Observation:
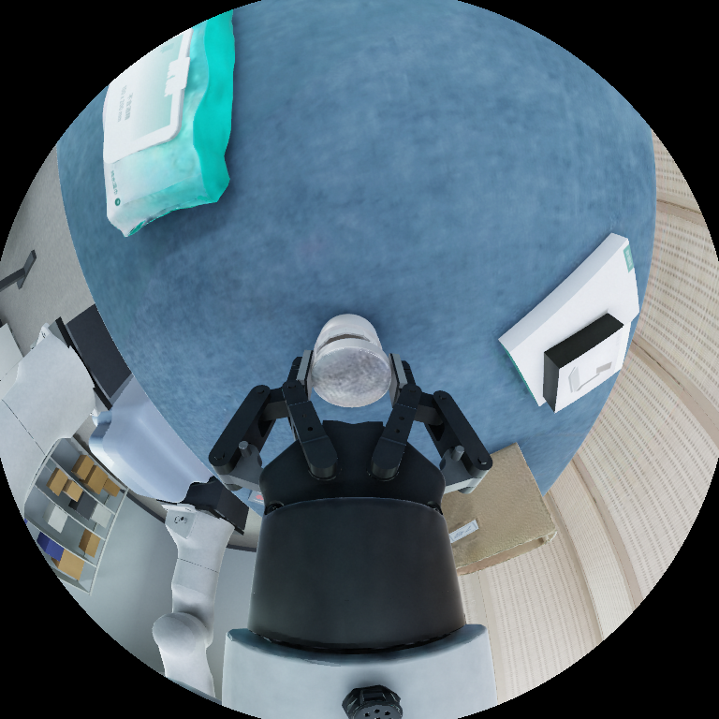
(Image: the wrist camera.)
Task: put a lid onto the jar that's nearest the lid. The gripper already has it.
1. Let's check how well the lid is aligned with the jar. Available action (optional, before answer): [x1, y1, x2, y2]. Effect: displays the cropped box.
[290, 290, 410, 410]
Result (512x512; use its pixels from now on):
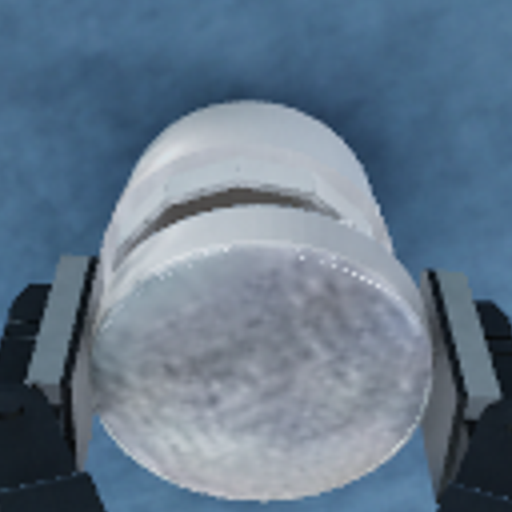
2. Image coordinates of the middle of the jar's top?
(245, 303)
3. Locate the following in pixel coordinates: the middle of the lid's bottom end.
(261, 341)
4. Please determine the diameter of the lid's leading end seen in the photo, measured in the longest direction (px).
334
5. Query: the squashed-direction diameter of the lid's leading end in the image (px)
253
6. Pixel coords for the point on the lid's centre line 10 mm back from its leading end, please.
(261, 382)
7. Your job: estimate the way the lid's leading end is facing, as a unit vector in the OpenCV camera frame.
[-0.02, -0.62, 0.78]
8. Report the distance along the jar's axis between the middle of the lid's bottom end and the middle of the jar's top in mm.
11.9 mm
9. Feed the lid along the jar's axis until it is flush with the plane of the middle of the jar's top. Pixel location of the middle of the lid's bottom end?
(261, 301)
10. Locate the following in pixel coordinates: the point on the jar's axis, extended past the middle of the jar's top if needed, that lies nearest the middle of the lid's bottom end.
(245, 343)
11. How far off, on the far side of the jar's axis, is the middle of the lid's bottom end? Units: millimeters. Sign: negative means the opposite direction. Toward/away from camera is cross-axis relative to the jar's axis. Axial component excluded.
-0.5
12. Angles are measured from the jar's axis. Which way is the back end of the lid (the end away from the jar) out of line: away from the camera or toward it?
Away from the camera
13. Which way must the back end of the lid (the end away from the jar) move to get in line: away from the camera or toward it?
Toward it
